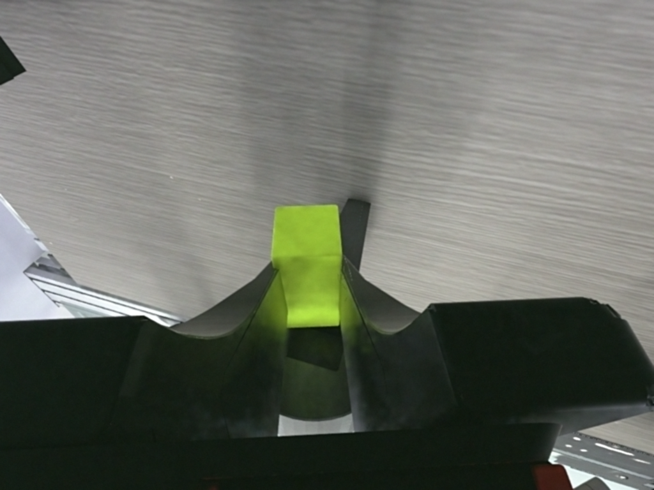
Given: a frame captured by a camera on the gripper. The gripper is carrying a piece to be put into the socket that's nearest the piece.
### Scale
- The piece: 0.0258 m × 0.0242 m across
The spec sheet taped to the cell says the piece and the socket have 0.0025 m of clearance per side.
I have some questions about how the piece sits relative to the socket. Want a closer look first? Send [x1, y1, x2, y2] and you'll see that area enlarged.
[190, 220, 420, 450]
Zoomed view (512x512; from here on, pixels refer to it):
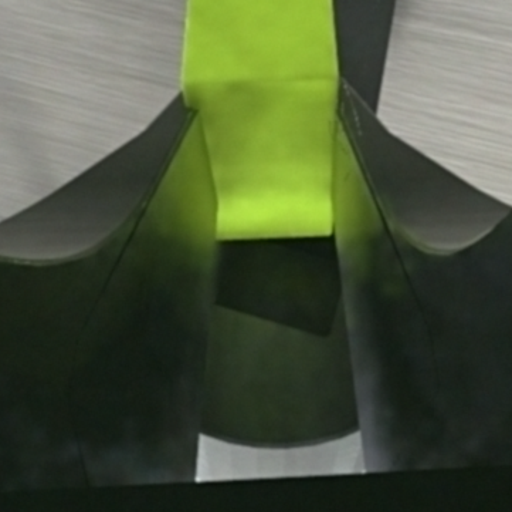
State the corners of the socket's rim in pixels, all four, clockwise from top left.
(236, 167), (365, 201), (329, 338), (184, 295)
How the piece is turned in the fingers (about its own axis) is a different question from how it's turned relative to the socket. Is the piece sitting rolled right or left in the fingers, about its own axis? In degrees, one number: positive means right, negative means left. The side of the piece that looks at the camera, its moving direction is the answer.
0
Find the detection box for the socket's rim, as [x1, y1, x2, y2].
[184, 167, 365, 338]
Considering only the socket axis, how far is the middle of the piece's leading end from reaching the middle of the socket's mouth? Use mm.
3 mm
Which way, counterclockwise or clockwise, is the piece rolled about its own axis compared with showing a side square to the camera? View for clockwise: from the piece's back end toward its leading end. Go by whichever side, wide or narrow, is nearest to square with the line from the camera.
clockwise
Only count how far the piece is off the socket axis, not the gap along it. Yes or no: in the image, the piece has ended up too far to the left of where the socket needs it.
Yes
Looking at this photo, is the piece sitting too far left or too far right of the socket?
It's sitting too far left.
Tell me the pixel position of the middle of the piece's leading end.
(272, 184)
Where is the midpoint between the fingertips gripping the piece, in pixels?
(264, 69)
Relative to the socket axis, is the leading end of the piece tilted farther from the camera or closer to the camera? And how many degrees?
0°
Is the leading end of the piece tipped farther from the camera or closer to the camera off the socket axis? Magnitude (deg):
0°
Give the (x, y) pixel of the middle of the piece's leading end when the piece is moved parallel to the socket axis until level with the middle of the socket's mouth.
(272, 190)
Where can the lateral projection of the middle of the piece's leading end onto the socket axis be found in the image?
(279, 240)
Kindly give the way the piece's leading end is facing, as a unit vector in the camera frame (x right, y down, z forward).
[0.01, 0.66, 0.75]
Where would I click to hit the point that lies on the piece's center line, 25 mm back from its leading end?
(266, 113)
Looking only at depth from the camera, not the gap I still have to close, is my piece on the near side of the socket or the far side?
It's on the far side.
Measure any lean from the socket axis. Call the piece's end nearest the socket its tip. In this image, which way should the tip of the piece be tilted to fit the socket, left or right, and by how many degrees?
Left, 3 degrees
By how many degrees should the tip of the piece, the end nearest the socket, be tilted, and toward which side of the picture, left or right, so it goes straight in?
3° to the left
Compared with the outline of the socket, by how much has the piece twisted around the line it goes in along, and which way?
Anticlockwise, 18°.
